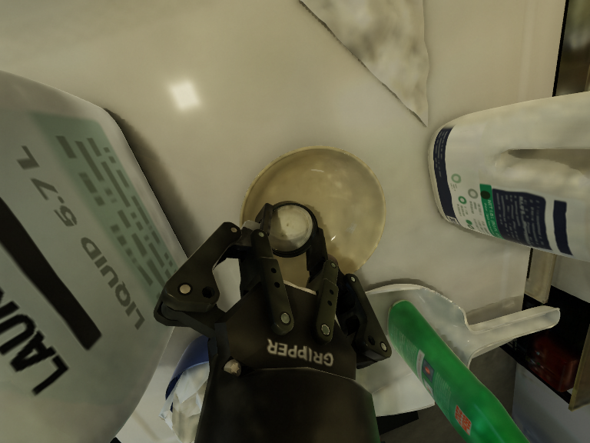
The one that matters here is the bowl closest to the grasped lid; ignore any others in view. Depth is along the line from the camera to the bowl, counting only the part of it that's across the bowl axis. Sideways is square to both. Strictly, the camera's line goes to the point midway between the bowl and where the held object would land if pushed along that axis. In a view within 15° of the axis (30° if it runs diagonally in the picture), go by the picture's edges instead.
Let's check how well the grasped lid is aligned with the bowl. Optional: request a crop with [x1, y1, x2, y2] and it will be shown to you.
[130, 20, 450, 340]
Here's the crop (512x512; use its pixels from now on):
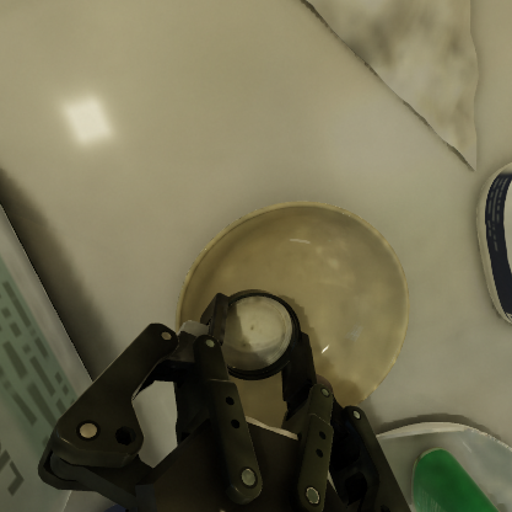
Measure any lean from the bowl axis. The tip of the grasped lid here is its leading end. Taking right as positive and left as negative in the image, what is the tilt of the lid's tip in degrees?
-5°
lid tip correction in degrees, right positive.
5
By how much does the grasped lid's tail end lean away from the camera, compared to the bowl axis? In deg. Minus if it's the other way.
-1
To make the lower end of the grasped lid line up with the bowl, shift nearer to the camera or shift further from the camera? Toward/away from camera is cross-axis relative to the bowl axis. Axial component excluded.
further
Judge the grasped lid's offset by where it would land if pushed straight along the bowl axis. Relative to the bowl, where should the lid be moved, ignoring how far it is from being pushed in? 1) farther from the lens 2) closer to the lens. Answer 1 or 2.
1
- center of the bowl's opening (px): (298, 328)
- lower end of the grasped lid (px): (251, 331)
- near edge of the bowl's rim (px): (240, 223)
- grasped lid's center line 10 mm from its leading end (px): (255, 336)
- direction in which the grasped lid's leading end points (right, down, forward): [-0.24, -0.26, 0.94]
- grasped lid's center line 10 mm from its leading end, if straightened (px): (254, 337)
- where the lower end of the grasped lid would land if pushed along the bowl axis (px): (250, 328)
